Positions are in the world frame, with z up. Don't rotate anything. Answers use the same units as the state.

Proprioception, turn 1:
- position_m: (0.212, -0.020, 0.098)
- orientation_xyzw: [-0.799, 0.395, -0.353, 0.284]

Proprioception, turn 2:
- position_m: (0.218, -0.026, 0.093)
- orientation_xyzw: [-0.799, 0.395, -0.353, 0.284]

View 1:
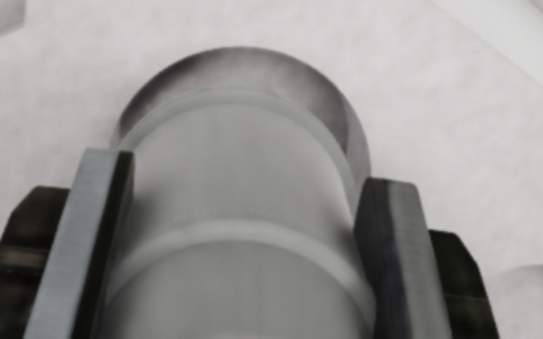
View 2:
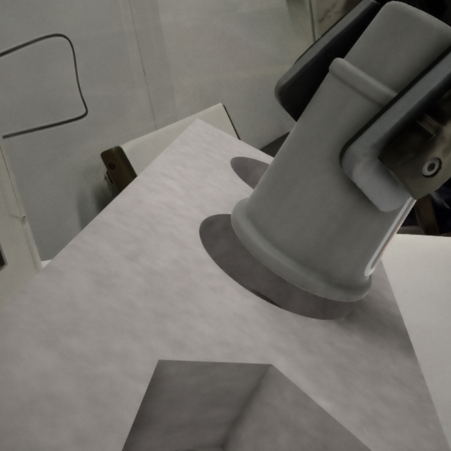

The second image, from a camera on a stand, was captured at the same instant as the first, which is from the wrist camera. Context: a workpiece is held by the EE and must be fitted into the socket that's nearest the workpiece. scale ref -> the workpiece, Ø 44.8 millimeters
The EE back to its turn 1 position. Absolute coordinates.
(0.212, -0.020, 0.098)
